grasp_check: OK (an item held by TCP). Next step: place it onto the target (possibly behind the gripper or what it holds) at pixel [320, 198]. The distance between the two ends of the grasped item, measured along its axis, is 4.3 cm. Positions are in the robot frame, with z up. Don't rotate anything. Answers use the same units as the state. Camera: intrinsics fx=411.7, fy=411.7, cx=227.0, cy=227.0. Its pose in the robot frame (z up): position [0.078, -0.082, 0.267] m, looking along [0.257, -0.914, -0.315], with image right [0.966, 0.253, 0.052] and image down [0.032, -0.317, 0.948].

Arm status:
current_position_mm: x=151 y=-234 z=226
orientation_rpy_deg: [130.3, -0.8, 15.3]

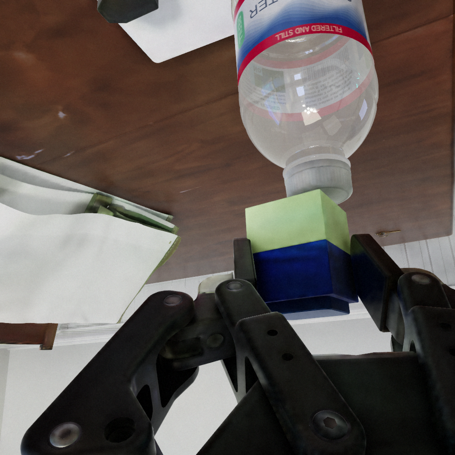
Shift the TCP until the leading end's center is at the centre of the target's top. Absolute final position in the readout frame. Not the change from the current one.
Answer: x=163 y=-235 z=220
